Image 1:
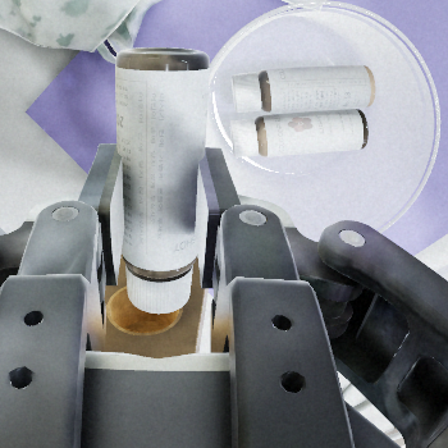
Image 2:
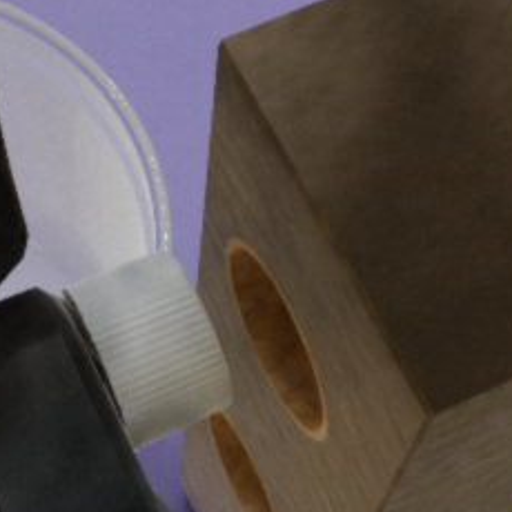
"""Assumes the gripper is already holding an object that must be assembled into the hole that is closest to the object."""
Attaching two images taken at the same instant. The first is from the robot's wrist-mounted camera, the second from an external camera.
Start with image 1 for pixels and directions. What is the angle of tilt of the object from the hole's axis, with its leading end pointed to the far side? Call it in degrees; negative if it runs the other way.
-1.6

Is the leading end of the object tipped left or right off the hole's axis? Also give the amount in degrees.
1.4 degrees left

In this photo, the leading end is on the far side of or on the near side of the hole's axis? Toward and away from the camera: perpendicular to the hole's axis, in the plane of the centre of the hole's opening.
Near side

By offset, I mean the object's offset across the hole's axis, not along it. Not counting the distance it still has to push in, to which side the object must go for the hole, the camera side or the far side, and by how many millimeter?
To the far side, 1.7 mm.
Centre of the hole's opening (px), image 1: x=144, y=307
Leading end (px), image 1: x=158, y=293
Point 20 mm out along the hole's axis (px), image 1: x=142, y=262
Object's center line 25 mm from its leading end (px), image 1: x=159, y=230
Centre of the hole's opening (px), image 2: x=274, y=339
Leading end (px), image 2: x=198, y=326
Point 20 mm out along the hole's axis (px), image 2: x=126, y=405
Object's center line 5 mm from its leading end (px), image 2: x=161, y=342
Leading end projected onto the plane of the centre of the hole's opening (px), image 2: x=255, y=301
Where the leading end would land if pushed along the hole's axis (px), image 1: x=159, y=310
